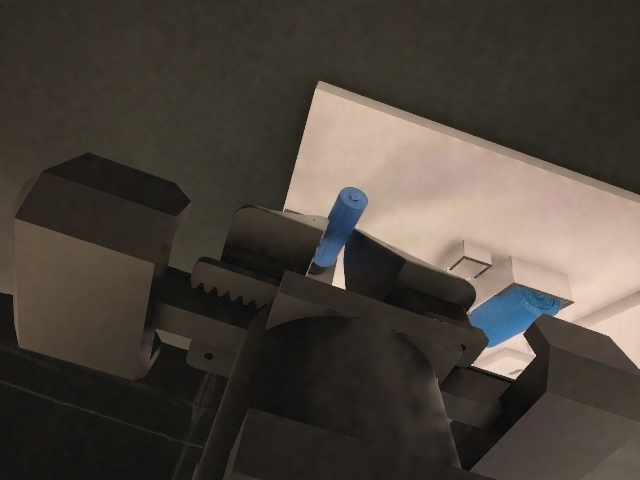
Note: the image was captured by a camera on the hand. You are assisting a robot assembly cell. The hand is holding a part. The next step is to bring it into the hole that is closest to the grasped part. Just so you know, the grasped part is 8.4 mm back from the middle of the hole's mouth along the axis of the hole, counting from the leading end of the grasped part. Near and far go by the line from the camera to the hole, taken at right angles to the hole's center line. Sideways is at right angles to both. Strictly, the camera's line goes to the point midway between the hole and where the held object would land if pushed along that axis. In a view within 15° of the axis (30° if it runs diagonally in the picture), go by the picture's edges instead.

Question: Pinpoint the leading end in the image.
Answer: [322, 257]
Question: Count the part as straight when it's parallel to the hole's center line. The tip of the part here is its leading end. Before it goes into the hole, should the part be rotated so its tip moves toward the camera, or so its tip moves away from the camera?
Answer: It should be rotated so its tip moves away from the camera.
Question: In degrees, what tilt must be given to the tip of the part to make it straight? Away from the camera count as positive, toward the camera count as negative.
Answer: +5°
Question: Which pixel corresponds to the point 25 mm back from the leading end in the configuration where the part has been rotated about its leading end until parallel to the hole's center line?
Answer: [334, 232]
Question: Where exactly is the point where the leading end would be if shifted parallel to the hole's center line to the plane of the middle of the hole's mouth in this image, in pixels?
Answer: [318, 264]
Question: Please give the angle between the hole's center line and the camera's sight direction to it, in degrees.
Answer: 33
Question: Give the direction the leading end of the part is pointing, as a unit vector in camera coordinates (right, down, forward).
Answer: [-0.30, 0.60, 0.74]
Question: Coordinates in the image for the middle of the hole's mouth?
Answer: [314, 262]
